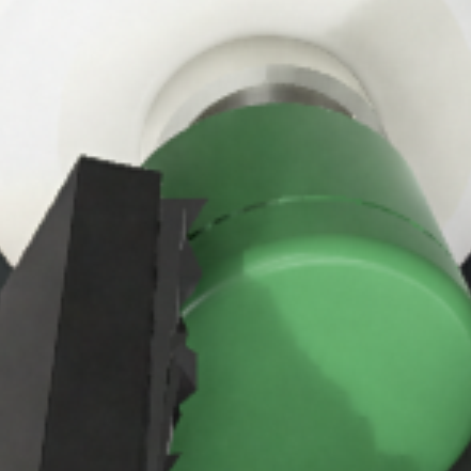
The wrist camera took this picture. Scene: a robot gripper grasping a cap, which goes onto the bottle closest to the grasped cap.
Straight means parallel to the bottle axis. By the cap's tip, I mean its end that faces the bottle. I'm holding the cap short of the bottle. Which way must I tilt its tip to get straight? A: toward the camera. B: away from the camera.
B

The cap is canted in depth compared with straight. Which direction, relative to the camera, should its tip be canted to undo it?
Away from the camera

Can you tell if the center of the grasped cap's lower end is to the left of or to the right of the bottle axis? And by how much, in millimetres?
3 mm left

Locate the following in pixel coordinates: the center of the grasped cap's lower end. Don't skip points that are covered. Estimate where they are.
(267, 248)

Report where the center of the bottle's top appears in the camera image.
(272, 183)

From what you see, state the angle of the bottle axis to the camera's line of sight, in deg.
24

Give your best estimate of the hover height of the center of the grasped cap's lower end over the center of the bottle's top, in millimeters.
14

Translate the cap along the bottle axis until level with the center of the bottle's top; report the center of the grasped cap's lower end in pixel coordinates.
(249, 192)
